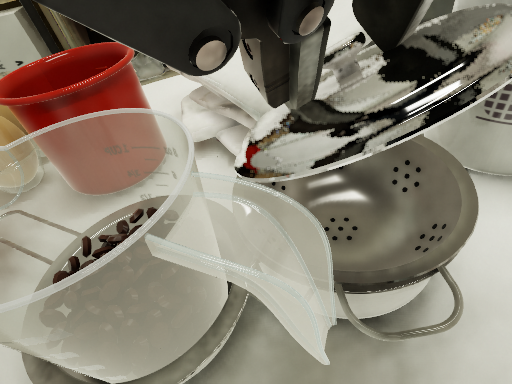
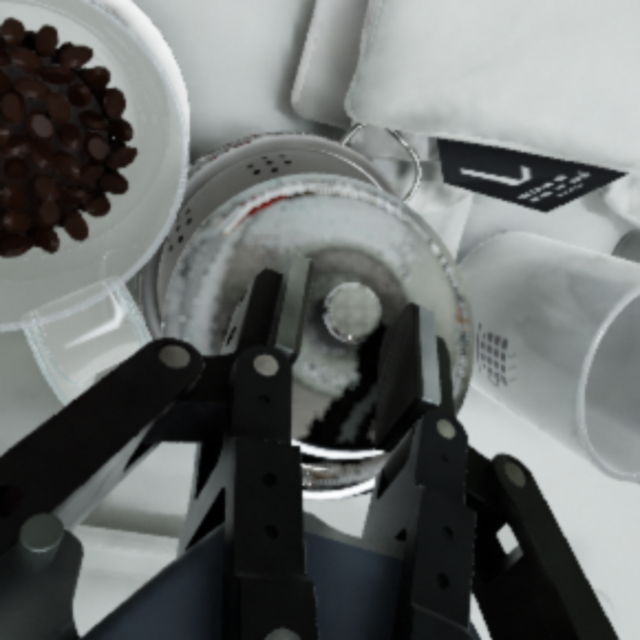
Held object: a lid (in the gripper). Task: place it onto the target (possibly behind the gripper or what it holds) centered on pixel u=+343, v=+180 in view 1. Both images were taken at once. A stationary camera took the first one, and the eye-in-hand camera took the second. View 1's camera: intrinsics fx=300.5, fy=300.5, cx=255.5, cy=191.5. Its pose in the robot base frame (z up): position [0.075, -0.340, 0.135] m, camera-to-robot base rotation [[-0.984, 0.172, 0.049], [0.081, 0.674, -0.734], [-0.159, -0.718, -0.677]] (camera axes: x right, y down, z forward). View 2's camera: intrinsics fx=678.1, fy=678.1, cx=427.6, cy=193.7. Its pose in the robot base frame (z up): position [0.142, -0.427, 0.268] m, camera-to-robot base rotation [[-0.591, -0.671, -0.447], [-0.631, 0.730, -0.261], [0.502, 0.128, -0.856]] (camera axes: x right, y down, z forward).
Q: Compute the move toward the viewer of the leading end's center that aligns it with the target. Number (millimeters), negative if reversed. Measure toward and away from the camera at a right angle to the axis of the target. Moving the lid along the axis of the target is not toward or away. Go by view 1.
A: -3.1

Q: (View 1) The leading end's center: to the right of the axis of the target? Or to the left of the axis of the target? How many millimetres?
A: 3.6 mm right

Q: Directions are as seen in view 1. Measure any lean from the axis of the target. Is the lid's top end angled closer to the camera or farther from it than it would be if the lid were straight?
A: It's angled farther from the camera.

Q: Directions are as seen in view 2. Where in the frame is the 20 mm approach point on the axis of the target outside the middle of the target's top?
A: x=313, y=291

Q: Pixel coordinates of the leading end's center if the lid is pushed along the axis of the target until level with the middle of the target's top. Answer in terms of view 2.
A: x=289, y=290

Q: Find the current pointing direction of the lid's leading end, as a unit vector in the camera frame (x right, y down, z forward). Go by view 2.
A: [-0.44, 0.35, 0.82]

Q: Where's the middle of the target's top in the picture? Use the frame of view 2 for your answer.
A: x=293, y=277

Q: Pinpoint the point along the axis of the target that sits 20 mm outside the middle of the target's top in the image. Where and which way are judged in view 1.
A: x=345, y=142

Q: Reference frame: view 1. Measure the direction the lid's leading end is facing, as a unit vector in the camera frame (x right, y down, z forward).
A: [0.50, 0.79, 0.35]

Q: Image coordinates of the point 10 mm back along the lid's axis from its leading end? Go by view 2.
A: x=345, y=317

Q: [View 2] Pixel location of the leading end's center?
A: x=333, y=323

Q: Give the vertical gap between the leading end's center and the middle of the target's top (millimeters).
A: 40.7

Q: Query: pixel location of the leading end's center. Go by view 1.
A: x=358, y=97

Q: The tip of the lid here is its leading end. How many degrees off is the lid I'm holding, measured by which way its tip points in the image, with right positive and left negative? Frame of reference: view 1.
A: 25.3°

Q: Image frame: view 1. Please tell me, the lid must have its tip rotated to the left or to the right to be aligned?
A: To the left.

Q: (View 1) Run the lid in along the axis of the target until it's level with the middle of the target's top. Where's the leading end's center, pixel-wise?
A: x=351, y=185

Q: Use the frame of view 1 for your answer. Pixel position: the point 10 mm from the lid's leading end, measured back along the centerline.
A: x=346, y=69
